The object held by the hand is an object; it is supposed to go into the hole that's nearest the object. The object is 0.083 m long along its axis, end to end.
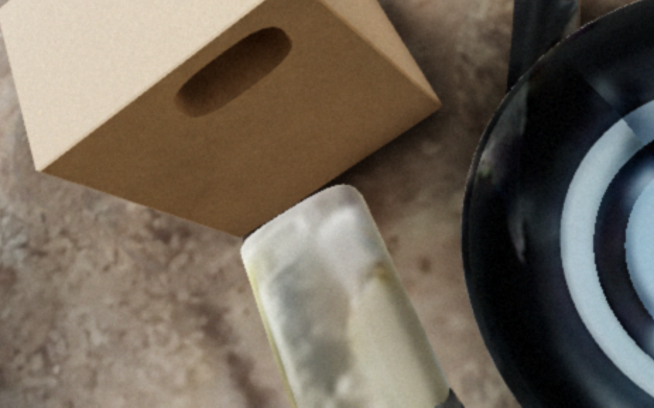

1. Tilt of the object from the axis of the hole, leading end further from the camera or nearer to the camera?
Further

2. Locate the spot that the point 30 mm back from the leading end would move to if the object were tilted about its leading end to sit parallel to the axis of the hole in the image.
(372, 384)

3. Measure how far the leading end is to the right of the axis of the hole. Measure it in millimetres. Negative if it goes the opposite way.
0.0

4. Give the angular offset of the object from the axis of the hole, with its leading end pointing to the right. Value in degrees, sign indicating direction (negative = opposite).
2

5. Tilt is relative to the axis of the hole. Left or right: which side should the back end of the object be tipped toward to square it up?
Right

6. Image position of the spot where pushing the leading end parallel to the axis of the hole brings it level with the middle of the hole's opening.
(233, 75)

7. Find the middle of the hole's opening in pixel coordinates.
(232, 74)

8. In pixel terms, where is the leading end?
(297, 219)

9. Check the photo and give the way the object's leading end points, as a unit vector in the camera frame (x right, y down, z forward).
[-0.29, -0.71, 0.65]

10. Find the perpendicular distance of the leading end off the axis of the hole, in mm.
0.4 mm
